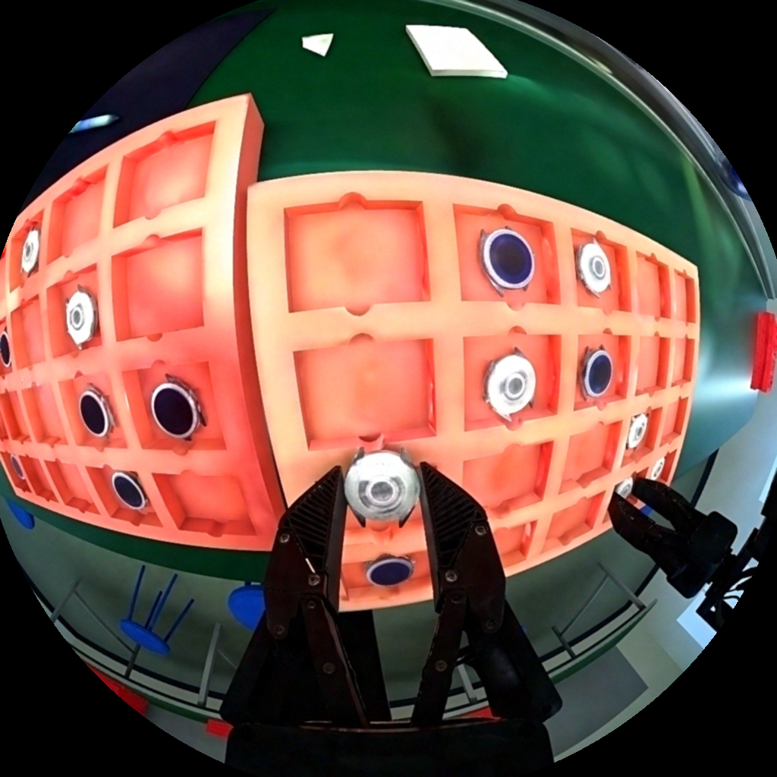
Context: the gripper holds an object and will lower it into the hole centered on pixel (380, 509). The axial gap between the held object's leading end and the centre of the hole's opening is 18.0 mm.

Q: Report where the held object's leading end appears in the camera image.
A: (382, 484)

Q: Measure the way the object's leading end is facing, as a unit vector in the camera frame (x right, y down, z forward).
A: [-0.01, -0.06, 1.00]

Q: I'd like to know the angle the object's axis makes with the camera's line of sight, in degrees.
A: 23

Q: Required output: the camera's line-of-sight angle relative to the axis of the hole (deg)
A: 40

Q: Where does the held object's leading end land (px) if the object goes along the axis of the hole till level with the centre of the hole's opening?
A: (378, 468)

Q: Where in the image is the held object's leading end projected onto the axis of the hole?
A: (384, 527)

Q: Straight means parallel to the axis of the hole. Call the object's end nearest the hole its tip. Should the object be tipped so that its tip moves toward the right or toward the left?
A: Its tip should move toward the left.

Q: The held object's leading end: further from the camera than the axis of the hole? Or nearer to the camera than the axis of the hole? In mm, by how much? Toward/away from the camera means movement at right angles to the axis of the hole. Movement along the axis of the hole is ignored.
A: 33.5 mm nearer

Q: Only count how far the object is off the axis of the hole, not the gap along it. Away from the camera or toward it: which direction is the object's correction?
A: Away from the camera.

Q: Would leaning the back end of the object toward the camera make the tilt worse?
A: Yes

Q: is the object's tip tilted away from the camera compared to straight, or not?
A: yes

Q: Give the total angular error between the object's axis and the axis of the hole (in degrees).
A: 14
